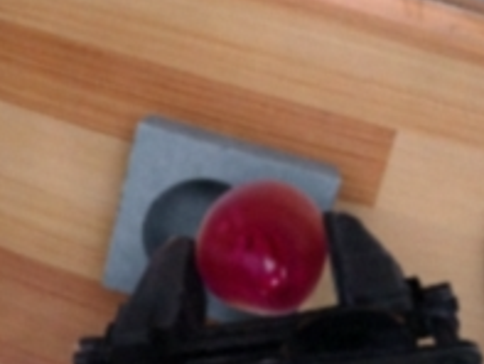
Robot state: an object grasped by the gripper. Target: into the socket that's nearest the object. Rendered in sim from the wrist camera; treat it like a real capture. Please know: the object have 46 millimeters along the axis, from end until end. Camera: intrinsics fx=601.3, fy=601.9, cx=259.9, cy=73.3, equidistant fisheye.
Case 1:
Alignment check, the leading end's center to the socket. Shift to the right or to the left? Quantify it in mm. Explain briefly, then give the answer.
Leading end at (263, 240), socket at (203, 238)
Gap along the axis ≈ 5.5 mm
Pushed straight in, it lands at (264, 235)
Its miss has a component of 58.6 px to the right
Scale that way ≈ 2.92 px/mm
Offset = 58.6 / 2.92 = 20.1 mm
=> 20.1 mm left
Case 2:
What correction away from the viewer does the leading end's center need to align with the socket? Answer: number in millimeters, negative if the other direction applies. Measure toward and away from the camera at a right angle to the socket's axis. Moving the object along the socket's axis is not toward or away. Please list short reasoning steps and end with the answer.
Leading end at (263, 240), socket at (203, 238)
Gap along the axis ≈ 5.5 mm
Pushed straight in, it lands at (264, 235)
Its miss has a component of 18.0 px toward the viewer
Scale that way ≈ 2.7 px/mm
Offset = 18.0 / 2.7 = 6.7 mm
=> 6.7
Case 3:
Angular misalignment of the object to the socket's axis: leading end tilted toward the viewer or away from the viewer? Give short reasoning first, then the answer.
Leading end at (263, 240)
30 mm back along its center line: (260, 268)
If it were straight, that would be at (259, 277)
The difference has a component of 9.4 px toward the viewer
At about 3.17 px/mm, that's 9.4 / 3.17 = 3.0 mm
Its back end leans asin(3.0 / 30) = 6° that way, so its leading end points away from the viewer
=> away
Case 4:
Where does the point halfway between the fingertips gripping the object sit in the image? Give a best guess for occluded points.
(263, 251)
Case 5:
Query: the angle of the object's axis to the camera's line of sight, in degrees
15
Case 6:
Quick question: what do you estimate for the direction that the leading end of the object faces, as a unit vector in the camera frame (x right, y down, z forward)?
[0.03, 0.01, 1.00]
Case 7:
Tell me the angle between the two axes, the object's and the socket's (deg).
6
